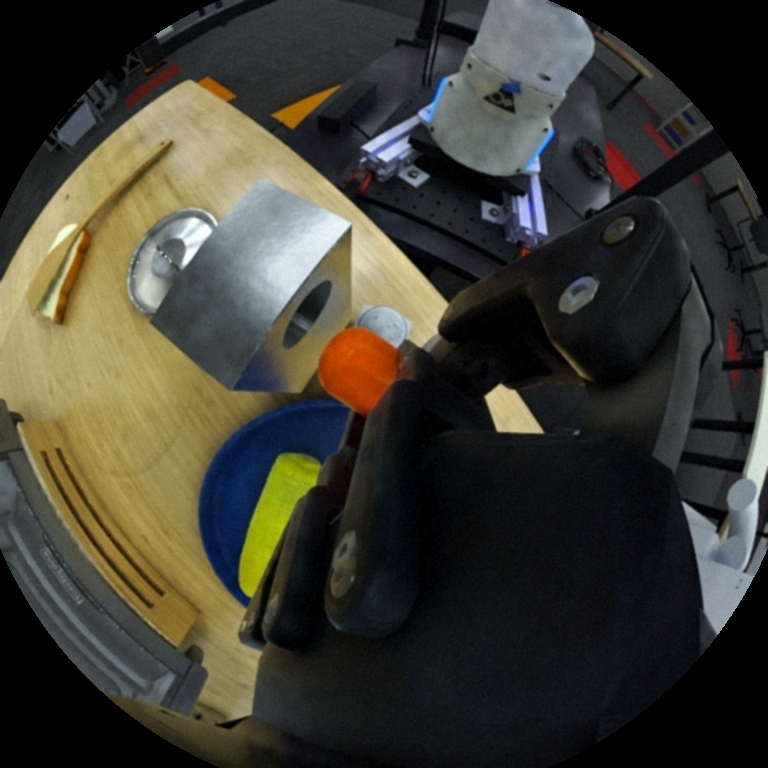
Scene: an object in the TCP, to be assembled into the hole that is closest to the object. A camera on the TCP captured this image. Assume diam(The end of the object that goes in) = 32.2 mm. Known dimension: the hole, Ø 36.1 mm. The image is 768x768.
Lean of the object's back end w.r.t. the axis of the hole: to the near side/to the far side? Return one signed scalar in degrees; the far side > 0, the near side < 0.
2
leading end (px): (326,346)
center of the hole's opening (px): (308,315)
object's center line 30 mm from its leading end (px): (384,385)
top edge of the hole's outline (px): (331,282)
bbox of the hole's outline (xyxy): [282, 280, 331, 349]
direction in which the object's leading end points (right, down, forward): [-0.83, -0.56, -0.10]
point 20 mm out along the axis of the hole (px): (344,339)
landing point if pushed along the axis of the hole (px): (298,327)
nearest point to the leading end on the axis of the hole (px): (335,333)
